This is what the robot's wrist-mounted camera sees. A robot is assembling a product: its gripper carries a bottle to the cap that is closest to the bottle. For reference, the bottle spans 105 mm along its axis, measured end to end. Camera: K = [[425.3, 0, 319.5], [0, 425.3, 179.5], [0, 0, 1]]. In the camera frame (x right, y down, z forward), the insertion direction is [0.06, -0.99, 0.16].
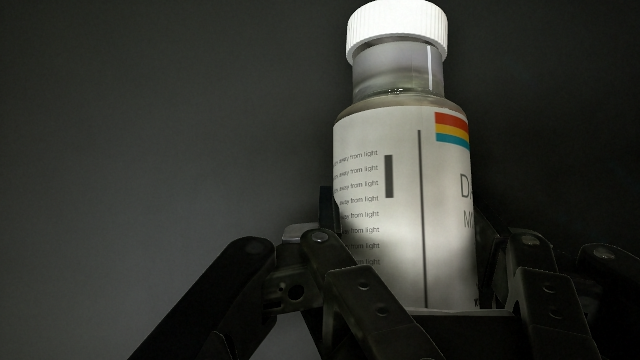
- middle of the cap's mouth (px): [395, 57]
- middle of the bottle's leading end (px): [396, 63]
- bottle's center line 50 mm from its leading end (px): [400, 188]
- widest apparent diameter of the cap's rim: 89 px
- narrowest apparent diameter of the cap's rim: 39 px
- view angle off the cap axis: 65 degrees
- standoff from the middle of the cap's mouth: 3.4 mm
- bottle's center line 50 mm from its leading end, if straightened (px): [392, 188]
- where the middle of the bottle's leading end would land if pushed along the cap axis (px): [396, 55]
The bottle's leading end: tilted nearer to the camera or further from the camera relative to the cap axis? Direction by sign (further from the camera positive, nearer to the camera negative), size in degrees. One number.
1
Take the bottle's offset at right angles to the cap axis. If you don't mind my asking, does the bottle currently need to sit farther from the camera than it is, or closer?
farther
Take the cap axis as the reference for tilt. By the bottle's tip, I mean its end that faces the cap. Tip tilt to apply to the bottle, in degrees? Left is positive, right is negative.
-3°
